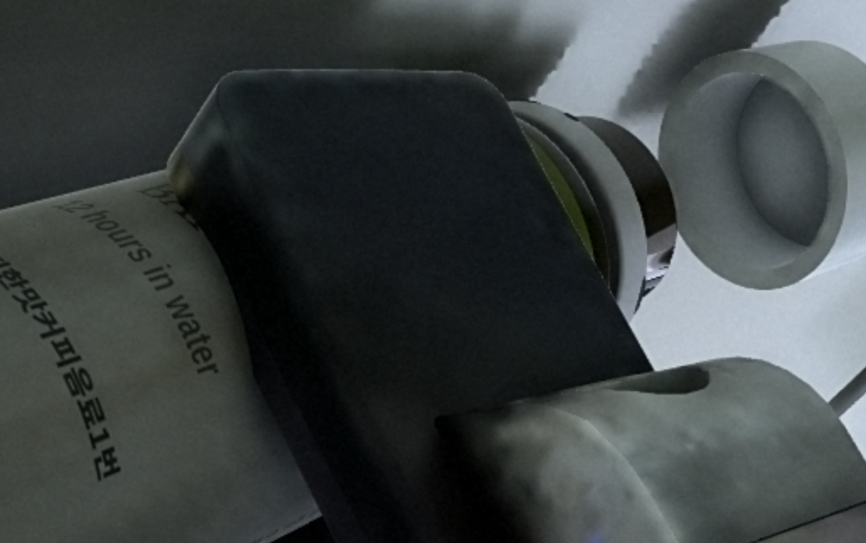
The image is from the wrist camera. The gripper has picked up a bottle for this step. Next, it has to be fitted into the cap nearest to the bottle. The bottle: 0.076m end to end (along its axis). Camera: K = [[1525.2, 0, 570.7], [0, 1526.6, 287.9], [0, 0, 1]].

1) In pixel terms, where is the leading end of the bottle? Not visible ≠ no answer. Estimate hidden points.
[596, 212]

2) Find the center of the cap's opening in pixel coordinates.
[747, 172]

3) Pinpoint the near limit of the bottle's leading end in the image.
[674, 190]

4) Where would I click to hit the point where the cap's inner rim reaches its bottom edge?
[772, 269]

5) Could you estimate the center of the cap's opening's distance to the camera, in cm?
13.8 cm

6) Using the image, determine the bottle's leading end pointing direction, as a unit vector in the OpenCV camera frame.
[0.59, -0.26, 0.77]

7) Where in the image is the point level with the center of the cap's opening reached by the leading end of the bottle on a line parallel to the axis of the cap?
[721, 178]

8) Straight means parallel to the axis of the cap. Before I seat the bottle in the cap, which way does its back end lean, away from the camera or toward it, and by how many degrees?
Toward the camera, by 8 degrees.

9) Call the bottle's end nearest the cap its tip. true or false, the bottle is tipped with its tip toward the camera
false

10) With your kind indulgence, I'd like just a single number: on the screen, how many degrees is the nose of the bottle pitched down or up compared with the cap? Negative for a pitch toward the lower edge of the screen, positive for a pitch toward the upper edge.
+3°

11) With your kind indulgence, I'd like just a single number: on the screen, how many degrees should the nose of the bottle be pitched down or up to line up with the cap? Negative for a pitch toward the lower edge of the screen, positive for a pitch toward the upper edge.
-3°

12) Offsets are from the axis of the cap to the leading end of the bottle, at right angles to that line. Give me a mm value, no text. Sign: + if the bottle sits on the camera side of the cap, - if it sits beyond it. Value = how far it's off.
-3.1

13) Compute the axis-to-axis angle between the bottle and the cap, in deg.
9 degrees
